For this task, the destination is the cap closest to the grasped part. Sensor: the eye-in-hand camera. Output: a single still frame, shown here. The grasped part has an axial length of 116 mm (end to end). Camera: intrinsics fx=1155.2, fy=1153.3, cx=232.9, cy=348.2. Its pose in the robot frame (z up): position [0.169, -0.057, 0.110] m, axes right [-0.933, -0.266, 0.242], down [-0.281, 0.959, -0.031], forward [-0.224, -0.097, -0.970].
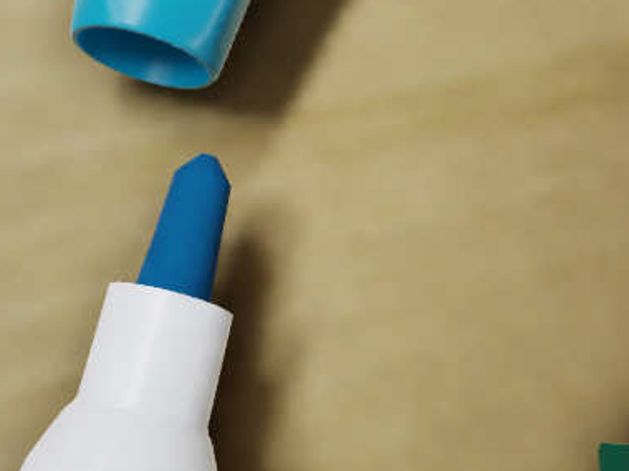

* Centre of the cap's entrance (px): (143, 58)
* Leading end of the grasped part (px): (208, 157)
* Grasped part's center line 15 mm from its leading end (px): (161, 337)
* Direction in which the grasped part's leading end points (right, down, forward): [0.24, -0.96, 0.11]
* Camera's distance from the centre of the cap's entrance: 9.6 cm
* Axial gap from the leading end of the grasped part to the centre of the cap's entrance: 6.4 mm
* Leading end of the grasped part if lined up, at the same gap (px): (121, 133)
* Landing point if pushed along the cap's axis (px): (229, 82)
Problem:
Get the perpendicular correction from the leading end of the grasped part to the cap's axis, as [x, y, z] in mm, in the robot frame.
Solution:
[7.0, 0.0, -1.6]
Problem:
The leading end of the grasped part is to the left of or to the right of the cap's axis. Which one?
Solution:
Right
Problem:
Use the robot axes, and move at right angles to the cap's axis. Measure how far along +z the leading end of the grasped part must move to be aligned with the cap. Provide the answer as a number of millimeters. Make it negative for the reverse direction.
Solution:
-1.6
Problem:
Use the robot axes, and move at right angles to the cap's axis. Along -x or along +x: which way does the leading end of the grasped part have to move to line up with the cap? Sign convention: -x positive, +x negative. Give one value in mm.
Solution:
-7.0
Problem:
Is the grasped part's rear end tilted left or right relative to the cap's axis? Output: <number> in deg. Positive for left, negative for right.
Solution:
-1
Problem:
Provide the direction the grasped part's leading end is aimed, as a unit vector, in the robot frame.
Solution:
[0.02, -1.00, -0.02]
